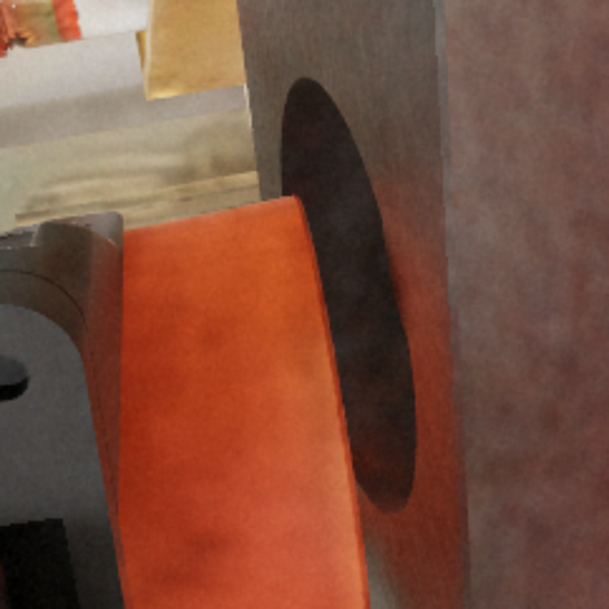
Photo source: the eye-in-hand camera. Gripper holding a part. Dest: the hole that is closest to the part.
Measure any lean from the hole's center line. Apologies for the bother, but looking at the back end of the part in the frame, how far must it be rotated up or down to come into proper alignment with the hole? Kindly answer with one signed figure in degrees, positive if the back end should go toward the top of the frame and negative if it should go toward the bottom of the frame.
-4°

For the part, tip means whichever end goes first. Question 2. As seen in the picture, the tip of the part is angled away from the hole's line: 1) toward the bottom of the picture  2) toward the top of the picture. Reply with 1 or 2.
1

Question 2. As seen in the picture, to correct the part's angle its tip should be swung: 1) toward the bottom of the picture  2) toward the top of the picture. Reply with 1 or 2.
2

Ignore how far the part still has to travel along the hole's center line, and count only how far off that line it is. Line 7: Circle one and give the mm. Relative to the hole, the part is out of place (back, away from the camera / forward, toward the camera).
Forward, toward the camera, 5 mm

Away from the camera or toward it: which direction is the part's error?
Toward the camera.

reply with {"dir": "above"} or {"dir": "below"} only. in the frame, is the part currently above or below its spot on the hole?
{"dir": "below"}

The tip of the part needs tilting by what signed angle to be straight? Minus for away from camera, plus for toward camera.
-8°
